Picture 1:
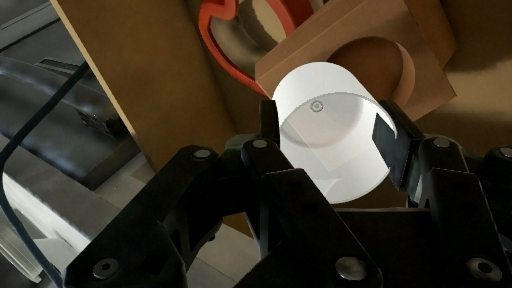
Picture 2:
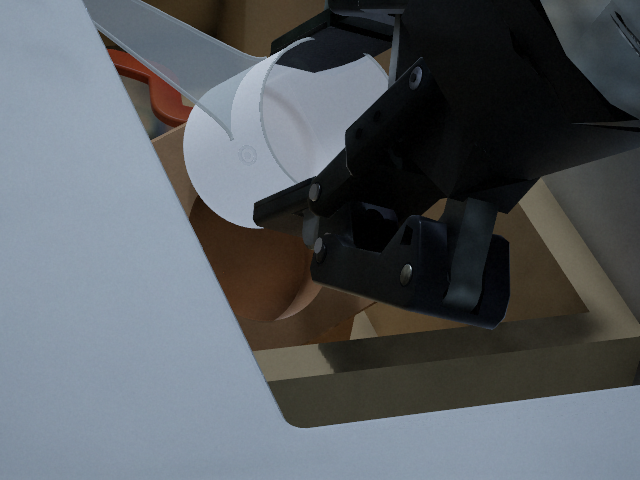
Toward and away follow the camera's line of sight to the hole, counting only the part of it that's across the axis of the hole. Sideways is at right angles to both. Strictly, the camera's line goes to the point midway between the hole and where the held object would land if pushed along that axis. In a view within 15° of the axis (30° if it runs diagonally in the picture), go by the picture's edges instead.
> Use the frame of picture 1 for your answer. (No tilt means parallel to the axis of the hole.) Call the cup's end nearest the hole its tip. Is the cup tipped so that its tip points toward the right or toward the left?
Its tip points toward the left.
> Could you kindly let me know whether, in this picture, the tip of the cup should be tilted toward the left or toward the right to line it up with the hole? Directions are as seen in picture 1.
The tip should be tilted toward the right.
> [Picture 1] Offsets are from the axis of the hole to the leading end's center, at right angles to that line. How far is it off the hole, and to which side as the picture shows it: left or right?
25.1 mm to the left
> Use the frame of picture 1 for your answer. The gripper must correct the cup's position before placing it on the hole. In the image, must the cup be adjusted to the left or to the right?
To the right
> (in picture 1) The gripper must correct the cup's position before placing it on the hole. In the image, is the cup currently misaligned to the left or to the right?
To the left
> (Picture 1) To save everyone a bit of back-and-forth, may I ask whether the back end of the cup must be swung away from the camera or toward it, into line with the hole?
Away
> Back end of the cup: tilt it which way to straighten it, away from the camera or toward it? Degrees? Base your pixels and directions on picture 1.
Away from the camera, 3°
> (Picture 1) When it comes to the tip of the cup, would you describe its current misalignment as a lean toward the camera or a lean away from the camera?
Away
